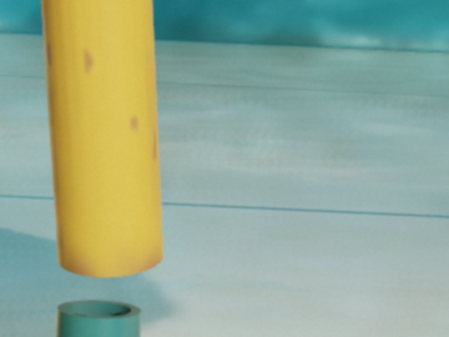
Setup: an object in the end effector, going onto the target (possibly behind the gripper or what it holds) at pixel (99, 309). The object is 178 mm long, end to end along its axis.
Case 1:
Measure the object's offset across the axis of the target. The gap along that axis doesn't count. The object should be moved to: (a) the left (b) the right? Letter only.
a
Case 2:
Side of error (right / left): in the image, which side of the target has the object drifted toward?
Right
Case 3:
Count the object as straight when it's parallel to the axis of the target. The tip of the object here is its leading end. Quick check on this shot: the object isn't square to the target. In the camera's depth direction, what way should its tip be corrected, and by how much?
Toward the camera, 11°
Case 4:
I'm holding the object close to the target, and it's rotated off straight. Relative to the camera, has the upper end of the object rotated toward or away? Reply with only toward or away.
toward
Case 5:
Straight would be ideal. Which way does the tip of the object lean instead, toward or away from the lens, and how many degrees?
Away from the lens, 11°
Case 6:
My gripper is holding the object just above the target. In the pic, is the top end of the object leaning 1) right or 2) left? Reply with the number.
2
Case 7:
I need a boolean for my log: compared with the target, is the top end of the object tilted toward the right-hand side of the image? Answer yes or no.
no
